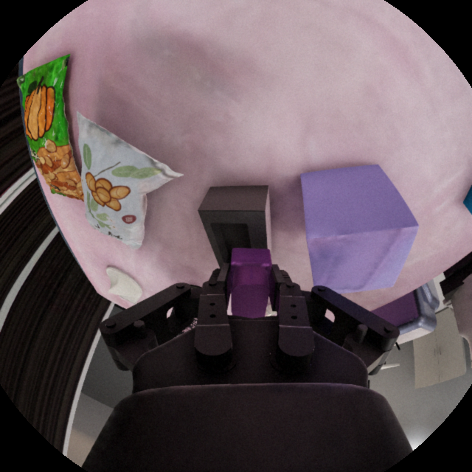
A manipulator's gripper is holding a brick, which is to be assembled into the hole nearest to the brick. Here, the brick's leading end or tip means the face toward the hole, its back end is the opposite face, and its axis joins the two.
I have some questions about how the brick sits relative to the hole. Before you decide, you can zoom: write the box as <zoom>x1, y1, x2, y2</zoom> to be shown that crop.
<zoom>180, 200, 330, 350</zoom>
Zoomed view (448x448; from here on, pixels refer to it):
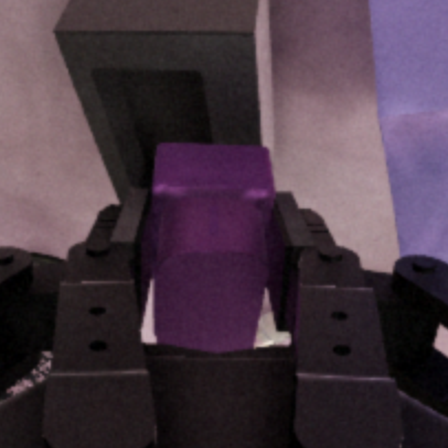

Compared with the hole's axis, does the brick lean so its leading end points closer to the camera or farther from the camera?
farther

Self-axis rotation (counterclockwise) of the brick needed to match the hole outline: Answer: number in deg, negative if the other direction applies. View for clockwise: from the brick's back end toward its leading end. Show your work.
Across its leading end, its midline runs from (156, 228) to (257, 231)
Matched to the hole, that would run from (157, 233) to (258, 226)
So it's rolled about 8° clockwise
Answer: 8

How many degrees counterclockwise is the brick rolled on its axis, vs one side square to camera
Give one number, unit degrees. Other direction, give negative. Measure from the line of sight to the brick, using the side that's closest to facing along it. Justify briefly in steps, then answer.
Across its leading end, its midline runs from (156, 228) to (257, 231)
Square to the camera, that would run from (156, 230) to (258, 229)
So it's rolled about 3° clockwise
Answer: -3

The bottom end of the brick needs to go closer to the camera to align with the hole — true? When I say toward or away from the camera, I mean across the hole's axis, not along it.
yes

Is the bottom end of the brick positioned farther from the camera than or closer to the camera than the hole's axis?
farther

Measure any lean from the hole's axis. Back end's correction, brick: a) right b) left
b

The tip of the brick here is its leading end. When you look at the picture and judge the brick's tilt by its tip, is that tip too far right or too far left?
The tip is too far left.
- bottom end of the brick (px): (207, 230)
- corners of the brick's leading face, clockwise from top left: (156, 141), (270, 145), (246, 298), (156, 295)
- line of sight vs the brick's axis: 44 deg
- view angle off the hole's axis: 53 deg
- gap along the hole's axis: 20.6 mm
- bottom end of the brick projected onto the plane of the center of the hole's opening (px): (217, 174)
